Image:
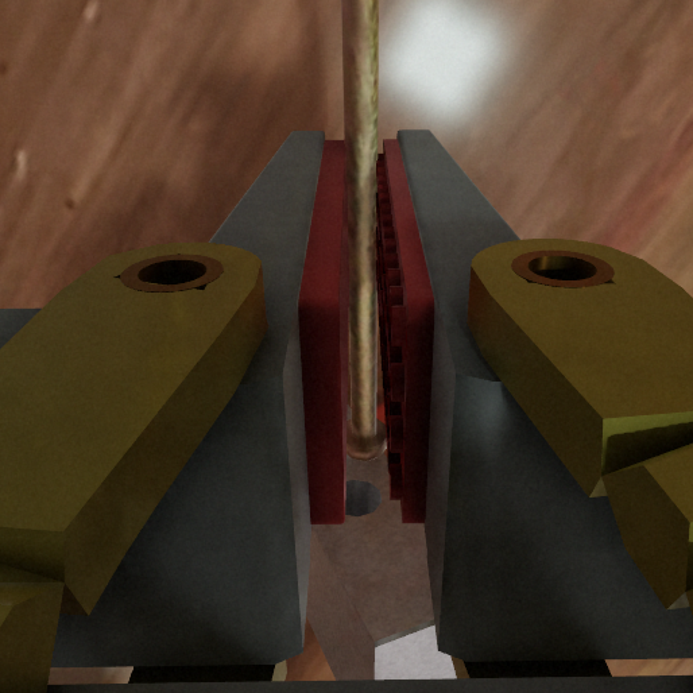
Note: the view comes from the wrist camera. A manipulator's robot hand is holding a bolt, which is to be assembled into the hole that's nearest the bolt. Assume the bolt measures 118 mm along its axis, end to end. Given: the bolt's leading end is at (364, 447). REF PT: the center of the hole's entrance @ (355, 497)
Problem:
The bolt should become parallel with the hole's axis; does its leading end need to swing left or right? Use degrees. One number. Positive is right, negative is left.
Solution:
-0.6
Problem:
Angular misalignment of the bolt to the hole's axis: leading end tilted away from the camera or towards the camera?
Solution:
away
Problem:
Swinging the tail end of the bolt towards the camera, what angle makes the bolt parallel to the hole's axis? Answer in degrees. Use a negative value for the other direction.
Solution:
-6.9
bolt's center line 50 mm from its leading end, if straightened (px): (364, 182)
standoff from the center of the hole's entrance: 12 mm
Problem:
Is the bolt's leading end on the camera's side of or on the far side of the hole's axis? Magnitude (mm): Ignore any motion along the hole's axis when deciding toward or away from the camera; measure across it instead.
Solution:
far side, 1 mm
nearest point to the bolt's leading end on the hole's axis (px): (355, 449)
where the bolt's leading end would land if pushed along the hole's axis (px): (364, 495)
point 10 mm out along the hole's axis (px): (355, 457)
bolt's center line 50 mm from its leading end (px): (361, 198)
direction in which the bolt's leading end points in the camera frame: [0.01, 0.75, 0.66]
